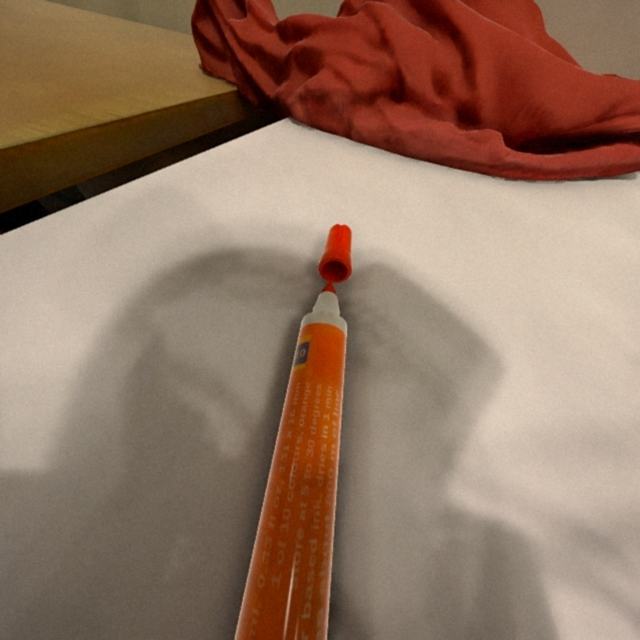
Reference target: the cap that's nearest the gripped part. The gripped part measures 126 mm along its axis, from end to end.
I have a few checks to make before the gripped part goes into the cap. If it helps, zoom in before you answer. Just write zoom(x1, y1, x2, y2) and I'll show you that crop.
zoom(290, 230, 390, 330)
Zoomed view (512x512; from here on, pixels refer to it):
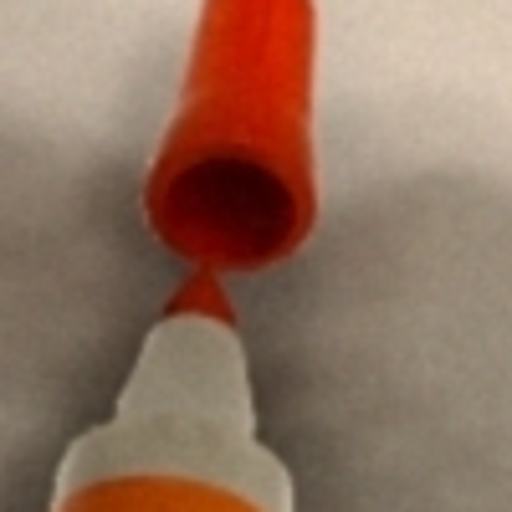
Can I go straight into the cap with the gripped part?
Yes. It's lined up and straight, so guide it straight in.
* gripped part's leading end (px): (205, 270)
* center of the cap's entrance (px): (228, 212)
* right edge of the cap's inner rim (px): (294, 222)
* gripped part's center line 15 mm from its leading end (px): (186, 411)
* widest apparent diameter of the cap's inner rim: 132 px
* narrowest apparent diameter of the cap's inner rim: 100 px
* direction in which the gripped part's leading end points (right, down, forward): [0.12, -0.80, 0.59]
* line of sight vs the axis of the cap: 43°
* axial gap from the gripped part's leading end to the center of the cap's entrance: 5.5 mm
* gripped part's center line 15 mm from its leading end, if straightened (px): (182, 414)
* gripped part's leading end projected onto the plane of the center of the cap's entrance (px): (213, 223)
